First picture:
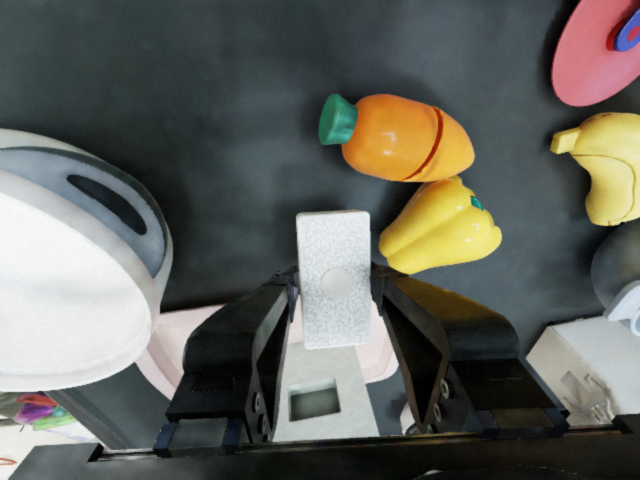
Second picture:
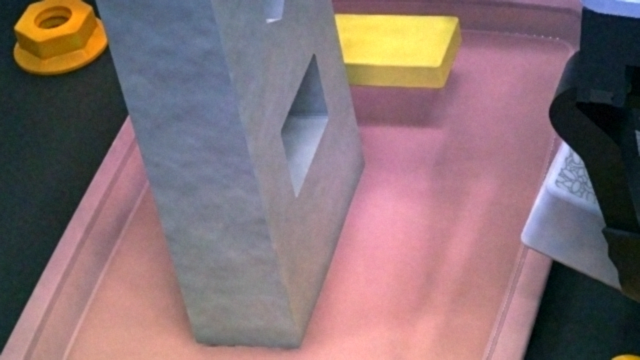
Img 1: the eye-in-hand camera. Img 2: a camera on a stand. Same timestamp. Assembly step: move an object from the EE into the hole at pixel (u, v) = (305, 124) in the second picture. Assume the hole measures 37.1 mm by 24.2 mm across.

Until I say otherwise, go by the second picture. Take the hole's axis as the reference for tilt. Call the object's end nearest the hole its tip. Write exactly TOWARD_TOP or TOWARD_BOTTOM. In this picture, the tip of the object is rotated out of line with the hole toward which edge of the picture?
TOWARD_TOP
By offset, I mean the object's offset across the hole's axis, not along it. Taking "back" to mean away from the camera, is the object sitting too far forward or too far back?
too far forward
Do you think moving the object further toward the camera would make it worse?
Yes
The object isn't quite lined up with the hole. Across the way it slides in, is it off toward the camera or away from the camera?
toward
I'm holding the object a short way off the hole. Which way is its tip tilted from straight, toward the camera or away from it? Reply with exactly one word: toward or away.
toward
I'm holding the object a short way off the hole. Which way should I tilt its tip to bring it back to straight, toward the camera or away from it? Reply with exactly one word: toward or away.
away
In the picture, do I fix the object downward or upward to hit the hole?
Fix it upward in the picture.
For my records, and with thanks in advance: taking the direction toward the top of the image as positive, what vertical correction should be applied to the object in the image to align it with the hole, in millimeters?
+11.8 mm
